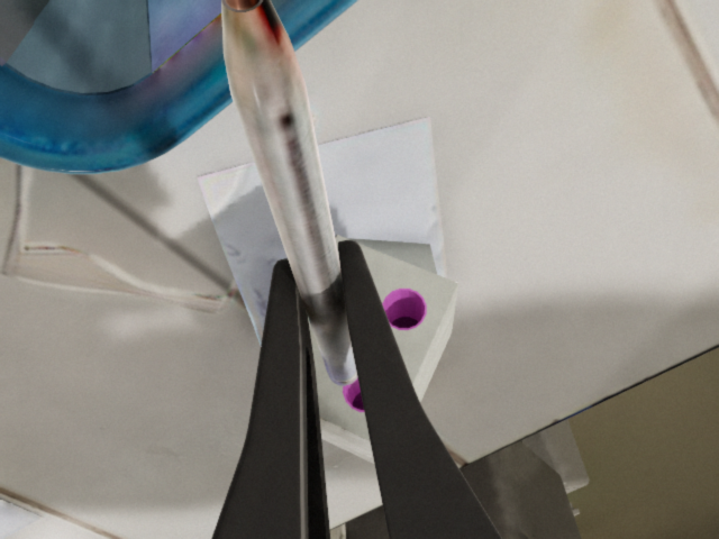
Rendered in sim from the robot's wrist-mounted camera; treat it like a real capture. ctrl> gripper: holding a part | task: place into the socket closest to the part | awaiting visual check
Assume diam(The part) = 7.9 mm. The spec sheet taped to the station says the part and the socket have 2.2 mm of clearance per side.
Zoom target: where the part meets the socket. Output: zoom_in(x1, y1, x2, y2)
zoom_in(270, 310, 440, 480)
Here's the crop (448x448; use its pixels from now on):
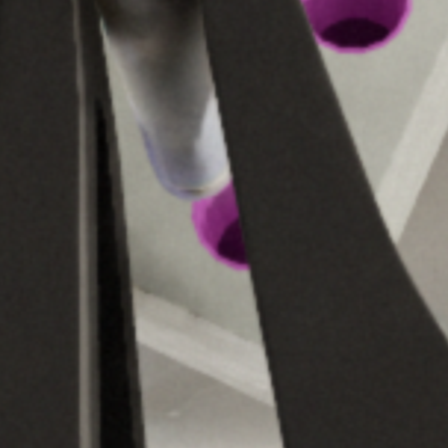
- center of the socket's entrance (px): (253, 209)
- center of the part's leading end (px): (194, 159)
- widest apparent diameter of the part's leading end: 85 px
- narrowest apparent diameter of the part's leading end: 81 px
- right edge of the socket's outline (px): (309, 208)
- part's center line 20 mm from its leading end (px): (176, 91)
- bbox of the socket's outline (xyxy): [197, 155, 308, 265]
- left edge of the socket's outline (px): (196, 210)
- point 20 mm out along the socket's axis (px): (240, 161)
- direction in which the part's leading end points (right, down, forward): [0.06, 0.41, 0.91]
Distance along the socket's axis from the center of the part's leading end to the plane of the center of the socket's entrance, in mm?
Hard to tell from nearly end-on: roughly 27 to 49 mm. A look from the side would settle it.
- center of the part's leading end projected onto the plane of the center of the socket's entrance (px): (225, 248)
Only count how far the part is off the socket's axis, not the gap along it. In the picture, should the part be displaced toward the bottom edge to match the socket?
No
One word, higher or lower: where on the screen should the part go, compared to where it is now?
higher
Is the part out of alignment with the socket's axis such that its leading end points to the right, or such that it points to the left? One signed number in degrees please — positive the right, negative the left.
-1
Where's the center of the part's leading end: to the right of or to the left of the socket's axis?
left
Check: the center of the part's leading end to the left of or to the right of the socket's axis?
left
